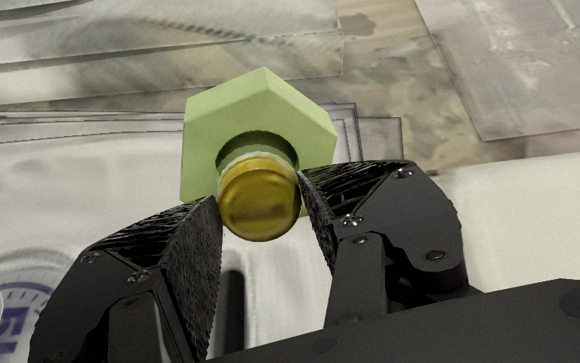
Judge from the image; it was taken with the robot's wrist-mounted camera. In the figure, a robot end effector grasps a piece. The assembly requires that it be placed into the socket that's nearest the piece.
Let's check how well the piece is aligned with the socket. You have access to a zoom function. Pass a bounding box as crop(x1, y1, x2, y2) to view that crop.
crop(170, 120, 330, 280)
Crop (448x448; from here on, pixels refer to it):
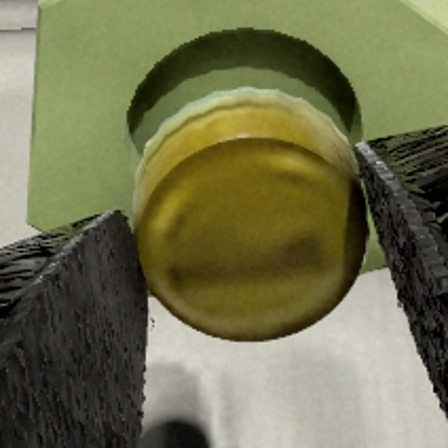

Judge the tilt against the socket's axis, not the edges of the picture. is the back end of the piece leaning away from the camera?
no

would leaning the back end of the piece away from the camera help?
yes

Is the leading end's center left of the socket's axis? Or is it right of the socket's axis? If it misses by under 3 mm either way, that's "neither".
neither

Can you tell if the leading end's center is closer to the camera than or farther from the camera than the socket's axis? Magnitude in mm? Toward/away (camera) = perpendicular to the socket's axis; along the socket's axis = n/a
1.6 mm closer

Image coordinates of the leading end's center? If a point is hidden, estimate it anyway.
(248, 193)

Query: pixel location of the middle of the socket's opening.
(244, 137)

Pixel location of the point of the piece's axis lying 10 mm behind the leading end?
(251, 229)

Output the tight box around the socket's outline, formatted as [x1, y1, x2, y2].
[124, 27, 363, 238]

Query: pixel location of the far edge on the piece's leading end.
(259, 294)

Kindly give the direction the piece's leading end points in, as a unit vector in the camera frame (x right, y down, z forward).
[-0.10, -0.41, 0.91]

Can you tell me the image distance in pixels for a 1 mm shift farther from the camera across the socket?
6.5

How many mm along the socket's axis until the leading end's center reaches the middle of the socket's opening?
17.3 mm

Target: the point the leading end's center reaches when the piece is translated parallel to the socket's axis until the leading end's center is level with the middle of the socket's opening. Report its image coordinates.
(240, 127)
